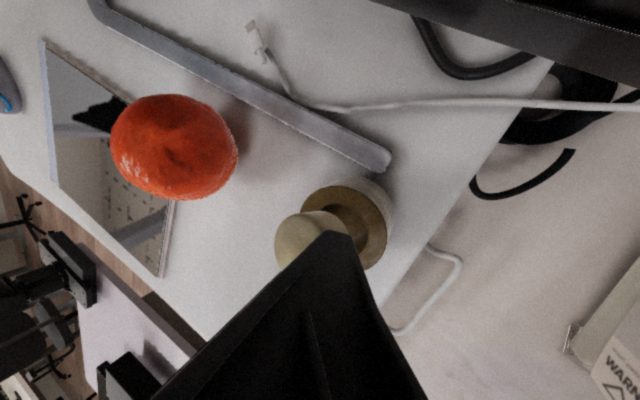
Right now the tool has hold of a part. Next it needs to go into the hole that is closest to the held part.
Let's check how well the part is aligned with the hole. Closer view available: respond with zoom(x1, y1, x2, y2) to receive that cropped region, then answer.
zoom(260, 160, 430, 330)
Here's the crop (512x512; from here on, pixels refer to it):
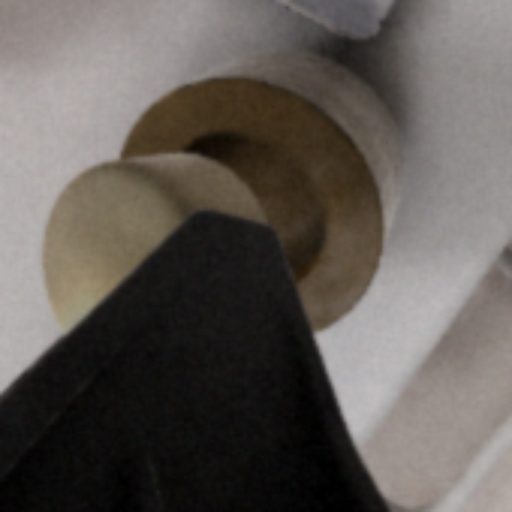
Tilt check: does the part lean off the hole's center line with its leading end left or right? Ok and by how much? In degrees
right, 11.4°
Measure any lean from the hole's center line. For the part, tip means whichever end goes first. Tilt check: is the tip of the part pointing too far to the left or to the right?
right
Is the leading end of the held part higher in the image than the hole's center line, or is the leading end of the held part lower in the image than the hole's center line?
higher
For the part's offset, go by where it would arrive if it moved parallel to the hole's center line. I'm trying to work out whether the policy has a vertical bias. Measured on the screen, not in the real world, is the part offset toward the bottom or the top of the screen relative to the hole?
Top
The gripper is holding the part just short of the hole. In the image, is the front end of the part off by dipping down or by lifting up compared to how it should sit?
down
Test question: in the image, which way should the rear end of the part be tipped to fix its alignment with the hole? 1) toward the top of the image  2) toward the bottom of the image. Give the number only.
2
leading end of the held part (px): (187, 250)
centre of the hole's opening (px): (237, 216)
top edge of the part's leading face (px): (199, 154)
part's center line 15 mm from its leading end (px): (125, 271)
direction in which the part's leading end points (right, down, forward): [0.57, -0.03, 0.82]
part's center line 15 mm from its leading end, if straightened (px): (143, 297)
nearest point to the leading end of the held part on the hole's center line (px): (175, 287)
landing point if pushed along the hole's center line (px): (247, 185)
